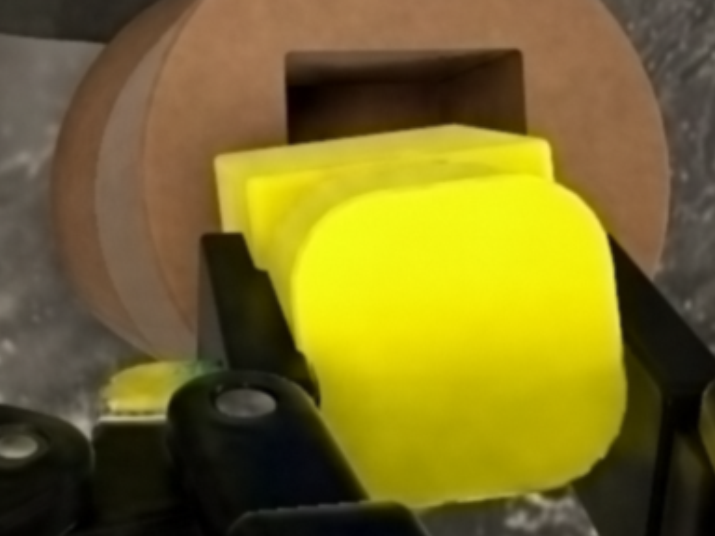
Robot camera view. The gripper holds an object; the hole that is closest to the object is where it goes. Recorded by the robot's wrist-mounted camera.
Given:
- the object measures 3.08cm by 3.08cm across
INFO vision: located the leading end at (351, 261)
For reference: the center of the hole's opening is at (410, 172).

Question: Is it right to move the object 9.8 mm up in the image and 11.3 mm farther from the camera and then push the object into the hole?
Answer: No. Swing the object's tail end 8° up in the image and 8° farther from the camera, pivoting on its leading end. Twist it 6° clockwise, as seen from its tail end. Then make that move, and push it straight in.
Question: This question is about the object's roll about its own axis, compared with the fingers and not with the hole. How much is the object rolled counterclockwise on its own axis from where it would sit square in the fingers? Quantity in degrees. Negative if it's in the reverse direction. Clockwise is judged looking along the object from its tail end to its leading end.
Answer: 7
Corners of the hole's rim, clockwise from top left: (283, 51), (522, 48), (536, 292), (294, 299)
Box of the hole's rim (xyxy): [283, 48, 536, 299]
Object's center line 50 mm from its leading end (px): (445, 331)
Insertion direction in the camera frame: [-0.10, 0.10, 0.99]
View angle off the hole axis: 18°
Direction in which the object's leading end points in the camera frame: [0.00, -0.05, 1.00]
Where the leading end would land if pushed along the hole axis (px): (340, 262)
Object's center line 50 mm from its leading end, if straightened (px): (500, 248)
